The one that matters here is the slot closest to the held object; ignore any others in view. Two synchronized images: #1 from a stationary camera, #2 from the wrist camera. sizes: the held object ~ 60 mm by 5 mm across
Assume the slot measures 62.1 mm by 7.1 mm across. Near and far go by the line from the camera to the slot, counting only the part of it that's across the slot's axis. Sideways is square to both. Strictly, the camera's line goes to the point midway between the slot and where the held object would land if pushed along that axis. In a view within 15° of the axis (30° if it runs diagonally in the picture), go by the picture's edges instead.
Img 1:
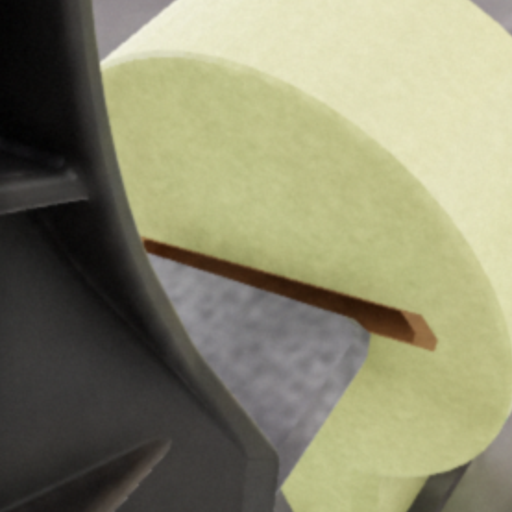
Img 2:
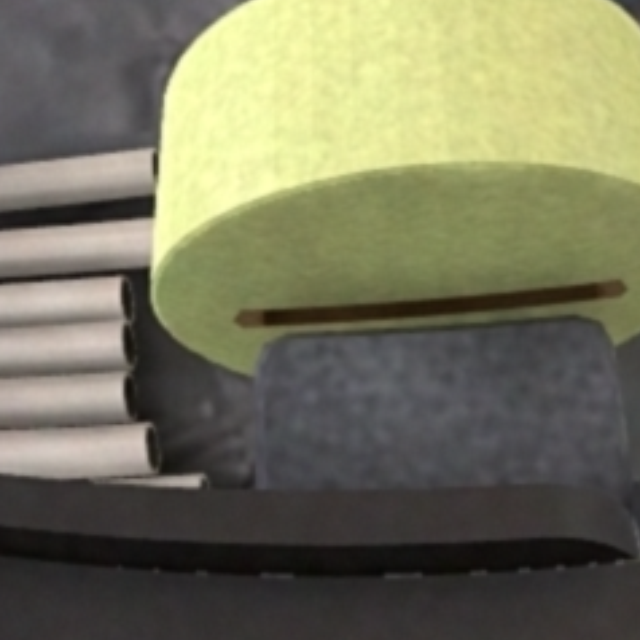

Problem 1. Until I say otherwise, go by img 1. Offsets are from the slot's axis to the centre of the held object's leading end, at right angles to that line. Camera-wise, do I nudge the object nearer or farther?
farther

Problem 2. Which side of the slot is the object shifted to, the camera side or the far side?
The camera side, 4.6 mm.

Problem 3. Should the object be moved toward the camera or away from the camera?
away from the camera

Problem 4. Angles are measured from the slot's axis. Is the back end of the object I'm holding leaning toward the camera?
No.

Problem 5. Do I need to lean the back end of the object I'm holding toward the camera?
Yes.

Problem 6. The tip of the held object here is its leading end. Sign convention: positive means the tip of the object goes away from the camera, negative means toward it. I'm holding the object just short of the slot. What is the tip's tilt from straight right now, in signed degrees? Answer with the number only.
-5

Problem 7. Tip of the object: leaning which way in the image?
Left

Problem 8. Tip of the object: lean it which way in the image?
Right

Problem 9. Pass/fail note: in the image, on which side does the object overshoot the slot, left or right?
Left

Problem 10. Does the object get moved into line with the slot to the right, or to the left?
right

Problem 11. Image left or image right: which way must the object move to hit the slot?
Image right
